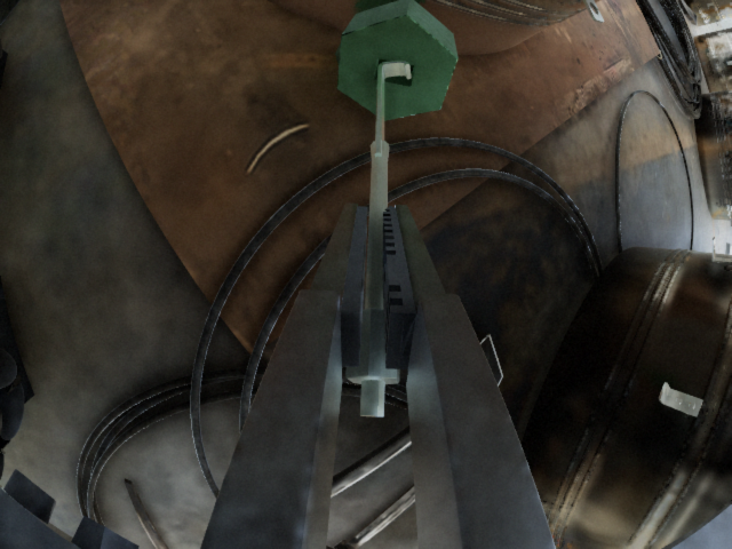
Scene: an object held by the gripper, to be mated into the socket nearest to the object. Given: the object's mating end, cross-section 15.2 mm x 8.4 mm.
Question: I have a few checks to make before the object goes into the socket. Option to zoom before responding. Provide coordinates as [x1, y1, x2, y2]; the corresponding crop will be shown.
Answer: [320, 10, 450, 140]
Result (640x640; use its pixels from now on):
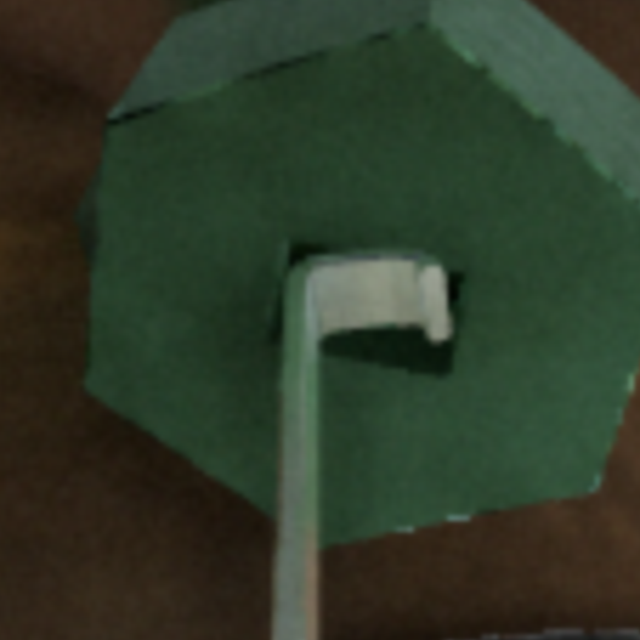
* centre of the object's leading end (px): (366,284)
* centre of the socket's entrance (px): (367,309)
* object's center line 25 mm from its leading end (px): (373,403)
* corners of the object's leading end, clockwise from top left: (298,255), (423,242), (432,314), (311,326)
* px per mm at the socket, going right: 10.0
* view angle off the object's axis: 26°
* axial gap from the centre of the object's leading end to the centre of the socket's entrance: 1.4 mm
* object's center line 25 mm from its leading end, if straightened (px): (342,400)
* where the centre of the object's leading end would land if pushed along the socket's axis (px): (367,279)
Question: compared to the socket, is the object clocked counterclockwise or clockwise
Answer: counterclockwise
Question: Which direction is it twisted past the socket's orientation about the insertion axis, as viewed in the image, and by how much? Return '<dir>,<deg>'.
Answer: counterclockwise,17
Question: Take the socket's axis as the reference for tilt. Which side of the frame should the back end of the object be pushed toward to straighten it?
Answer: Left
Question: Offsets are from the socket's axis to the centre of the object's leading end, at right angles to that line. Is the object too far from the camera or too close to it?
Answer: Too close to the camera, by 3.5 mm.
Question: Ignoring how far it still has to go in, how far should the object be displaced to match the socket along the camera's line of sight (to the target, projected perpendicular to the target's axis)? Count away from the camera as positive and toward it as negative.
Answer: +3.5 mm
